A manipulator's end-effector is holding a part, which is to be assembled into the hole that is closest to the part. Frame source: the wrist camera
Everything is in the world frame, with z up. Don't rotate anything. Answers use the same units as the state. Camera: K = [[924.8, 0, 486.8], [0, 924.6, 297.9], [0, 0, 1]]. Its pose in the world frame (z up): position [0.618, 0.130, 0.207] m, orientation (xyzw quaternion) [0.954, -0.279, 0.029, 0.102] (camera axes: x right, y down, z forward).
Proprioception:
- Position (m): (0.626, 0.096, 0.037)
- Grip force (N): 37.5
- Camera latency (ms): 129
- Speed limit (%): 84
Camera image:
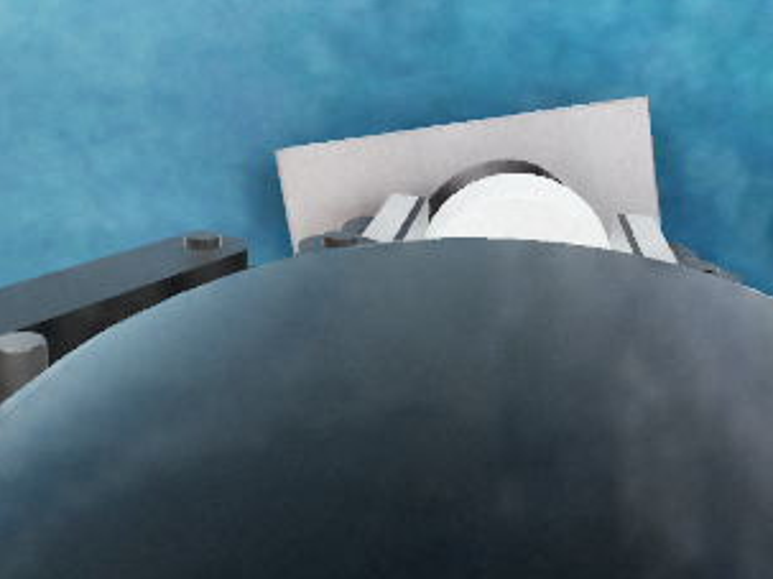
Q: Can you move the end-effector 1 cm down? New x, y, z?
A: (0.626, 0.096, 0.027)
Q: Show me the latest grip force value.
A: 37.5 N
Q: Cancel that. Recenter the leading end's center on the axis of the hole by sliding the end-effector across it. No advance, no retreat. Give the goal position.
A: (0.626, 0.096, 0.037)
